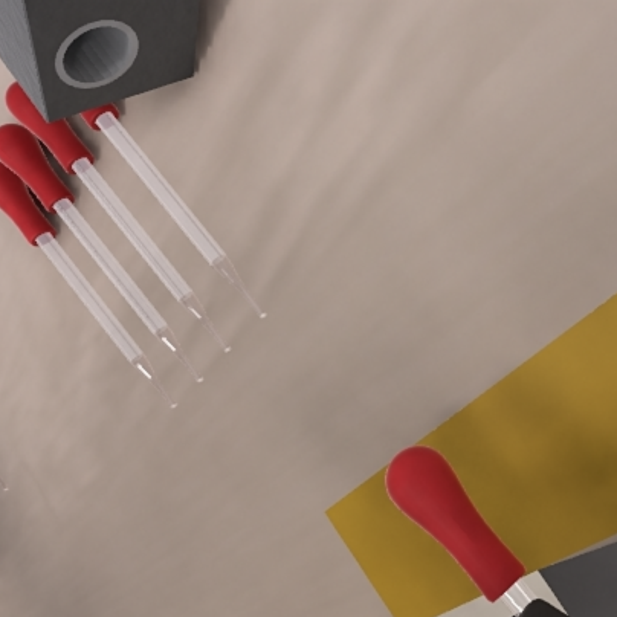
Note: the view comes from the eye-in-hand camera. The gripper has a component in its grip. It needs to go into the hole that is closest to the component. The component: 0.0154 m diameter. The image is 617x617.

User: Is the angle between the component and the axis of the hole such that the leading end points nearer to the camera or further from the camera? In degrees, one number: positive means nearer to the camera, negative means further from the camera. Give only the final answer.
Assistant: -13
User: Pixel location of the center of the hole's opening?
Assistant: (98, 55)
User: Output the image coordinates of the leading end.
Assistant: (397, 454)
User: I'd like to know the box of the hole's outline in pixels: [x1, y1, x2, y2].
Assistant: [62, 26, 131, 83]
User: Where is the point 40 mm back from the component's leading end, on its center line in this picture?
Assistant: (517, 595)
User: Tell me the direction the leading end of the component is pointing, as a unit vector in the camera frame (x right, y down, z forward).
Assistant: [-0.65, -0.69, 0.32]
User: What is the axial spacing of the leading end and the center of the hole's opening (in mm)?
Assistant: 126 mm
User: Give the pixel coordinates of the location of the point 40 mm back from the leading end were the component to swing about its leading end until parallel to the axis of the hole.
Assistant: (505, 597)
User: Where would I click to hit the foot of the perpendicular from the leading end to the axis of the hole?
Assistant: (397, 454)
